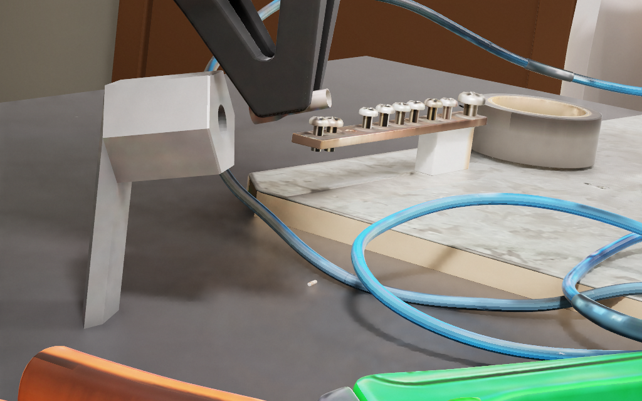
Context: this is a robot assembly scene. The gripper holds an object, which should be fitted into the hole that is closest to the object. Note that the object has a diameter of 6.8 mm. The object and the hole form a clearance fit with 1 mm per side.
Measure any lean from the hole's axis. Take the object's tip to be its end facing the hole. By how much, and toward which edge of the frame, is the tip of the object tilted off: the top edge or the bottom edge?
5° toward the bottom edge
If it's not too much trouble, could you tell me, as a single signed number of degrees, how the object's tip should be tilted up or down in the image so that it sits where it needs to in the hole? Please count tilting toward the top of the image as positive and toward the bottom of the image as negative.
+5°
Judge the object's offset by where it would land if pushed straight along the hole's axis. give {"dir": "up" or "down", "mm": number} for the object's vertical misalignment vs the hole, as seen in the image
{"dir": "up", "mm": 1.9}
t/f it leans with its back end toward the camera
true
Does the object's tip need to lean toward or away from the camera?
It needs to lean toward the camera.
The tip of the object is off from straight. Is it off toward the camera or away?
away
